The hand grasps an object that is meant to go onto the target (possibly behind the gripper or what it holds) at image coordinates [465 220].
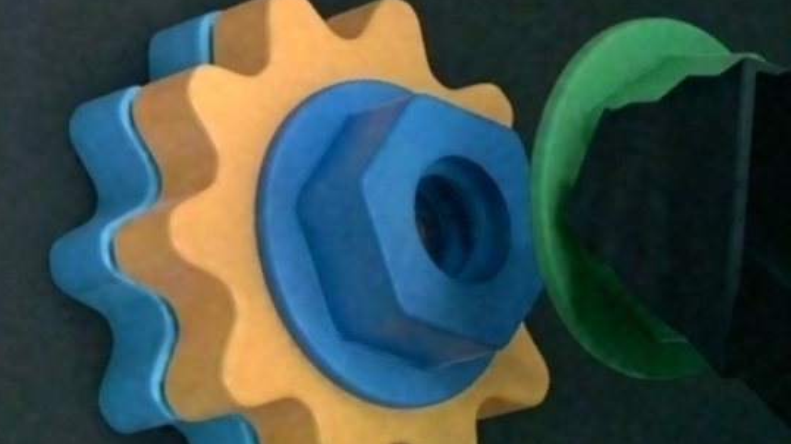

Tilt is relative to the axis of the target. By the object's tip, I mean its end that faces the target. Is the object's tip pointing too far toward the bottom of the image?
No
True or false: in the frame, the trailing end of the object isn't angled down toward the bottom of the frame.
False
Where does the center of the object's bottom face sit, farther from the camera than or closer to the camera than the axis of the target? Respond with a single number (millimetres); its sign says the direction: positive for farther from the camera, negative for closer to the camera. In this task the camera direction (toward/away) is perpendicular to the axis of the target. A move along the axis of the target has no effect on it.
+0.4
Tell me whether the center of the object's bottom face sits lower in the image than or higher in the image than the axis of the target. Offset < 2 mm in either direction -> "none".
lower
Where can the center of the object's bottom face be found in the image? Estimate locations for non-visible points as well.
(649, 198)
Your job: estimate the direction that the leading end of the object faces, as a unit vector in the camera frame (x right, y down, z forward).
[-0.64, 0.04, 0.77]
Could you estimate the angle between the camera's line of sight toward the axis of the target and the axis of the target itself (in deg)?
46°
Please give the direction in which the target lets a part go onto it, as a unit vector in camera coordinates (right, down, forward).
[-0.61, 0.24, 0.75]
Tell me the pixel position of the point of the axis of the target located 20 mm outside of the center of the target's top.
(610, 178)
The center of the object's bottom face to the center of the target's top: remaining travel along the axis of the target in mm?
23.6 mm
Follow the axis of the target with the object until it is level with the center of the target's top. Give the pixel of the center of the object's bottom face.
(476, 247)
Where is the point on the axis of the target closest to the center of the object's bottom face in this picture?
(637, 170)
